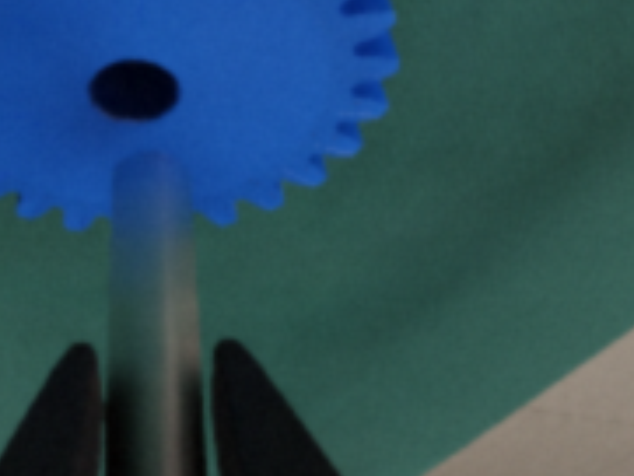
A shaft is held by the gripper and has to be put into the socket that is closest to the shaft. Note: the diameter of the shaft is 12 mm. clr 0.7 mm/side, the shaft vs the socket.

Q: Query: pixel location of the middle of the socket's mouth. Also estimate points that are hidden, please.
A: (133, 93)
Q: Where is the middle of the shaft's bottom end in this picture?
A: (151, 172)
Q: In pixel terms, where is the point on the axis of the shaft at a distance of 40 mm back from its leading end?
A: (154, 454)
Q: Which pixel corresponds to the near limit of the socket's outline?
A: (132, 62)
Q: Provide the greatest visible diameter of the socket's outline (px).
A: 86 px
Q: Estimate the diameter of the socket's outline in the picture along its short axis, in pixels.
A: 59 px
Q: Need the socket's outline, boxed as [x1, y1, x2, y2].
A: [90, 62, 176, 121]
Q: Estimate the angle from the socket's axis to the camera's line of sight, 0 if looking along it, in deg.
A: 47°
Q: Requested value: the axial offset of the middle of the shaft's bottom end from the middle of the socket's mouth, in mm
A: 11 mm
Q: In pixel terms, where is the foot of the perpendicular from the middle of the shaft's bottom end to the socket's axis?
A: (133, 147)
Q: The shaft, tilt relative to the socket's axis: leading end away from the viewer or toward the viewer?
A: Toward
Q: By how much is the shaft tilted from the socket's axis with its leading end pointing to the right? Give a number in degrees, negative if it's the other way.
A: 0
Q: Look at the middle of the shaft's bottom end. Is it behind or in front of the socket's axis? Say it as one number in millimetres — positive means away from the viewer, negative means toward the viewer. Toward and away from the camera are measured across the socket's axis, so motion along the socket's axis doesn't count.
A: 6
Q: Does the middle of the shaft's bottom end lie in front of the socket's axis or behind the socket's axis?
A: Behind
